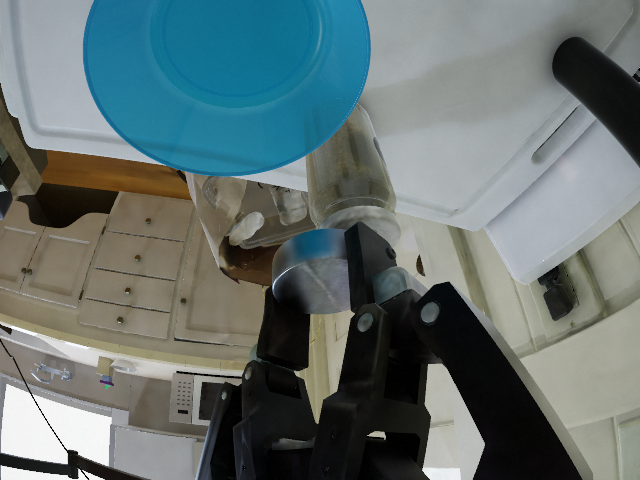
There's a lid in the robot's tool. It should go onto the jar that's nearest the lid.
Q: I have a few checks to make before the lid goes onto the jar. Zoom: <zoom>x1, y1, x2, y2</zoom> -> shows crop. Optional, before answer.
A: <zoom>190, 130, 480, 420</zoom>
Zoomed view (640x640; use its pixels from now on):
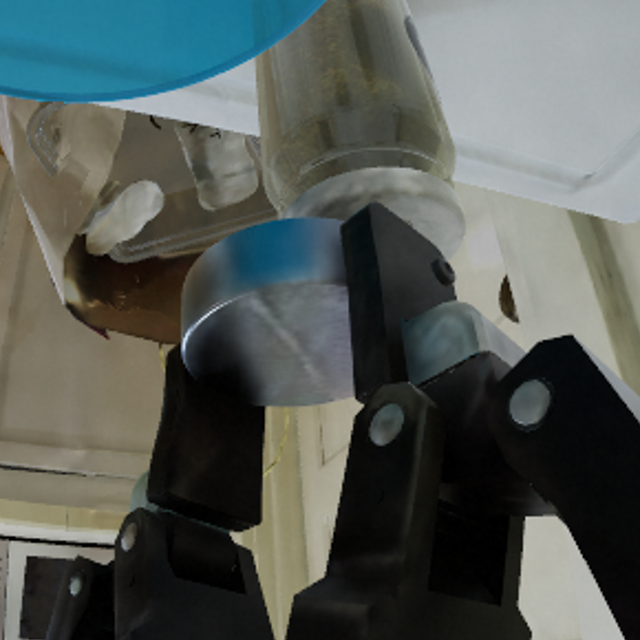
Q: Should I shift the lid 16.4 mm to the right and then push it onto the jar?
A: Not yet. Tilt the lid's rear end 7 degrees further from the camera, pivoting on its leading end. Then make that move, and slide it straight on.
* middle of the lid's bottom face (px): (296, 293)
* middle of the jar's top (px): (374, 248)
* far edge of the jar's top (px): (375, 294)
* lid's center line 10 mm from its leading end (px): (301, 336)
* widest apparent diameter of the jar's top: 190 px
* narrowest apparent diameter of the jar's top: 102 px
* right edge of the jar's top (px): (467, 235)
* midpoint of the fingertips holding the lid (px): (298, 295)
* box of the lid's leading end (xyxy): [183, 215, 408, 352]
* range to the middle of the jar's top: 13.4 cm
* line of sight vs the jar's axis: 58 degrees
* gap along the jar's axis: 7.9 mm
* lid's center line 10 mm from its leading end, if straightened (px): (301, 339)
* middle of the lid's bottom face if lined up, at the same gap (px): (380, 282)
